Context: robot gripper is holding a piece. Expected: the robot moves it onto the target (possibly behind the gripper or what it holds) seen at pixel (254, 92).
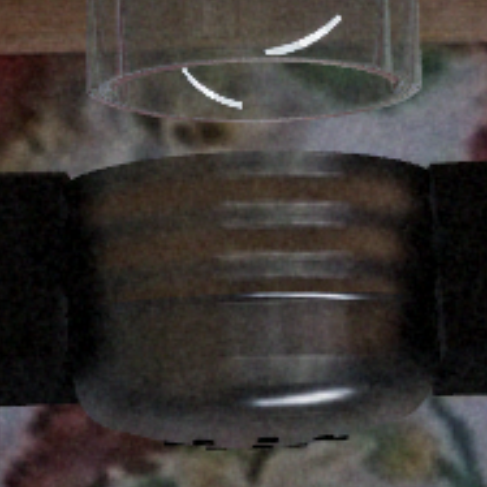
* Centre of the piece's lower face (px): [247, 187]
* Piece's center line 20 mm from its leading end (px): [255, 418]
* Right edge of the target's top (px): [423, 89]
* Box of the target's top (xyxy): [87, 55, 421, 122]
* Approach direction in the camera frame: [-0.02, -0.98, 0.20]
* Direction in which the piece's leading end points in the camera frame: [-0.04, -0.97, 0.24]
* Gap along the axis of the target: 8.7 mm
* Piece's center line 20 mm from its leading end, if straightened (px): [252, 418]
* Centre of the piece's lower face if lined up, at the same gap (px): [256, 188]
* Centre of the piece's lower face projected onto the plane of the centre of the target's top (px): [245, 92]
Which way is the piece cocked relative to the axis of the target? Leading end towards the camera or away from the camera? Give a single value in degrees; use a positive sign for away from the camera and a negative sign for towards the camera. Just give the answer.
2
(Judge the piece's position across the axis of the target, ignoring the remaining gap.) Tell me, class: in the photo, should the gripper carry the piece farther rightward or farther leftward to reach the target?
It should carry it farther rightward.
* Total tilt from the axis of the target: 3°
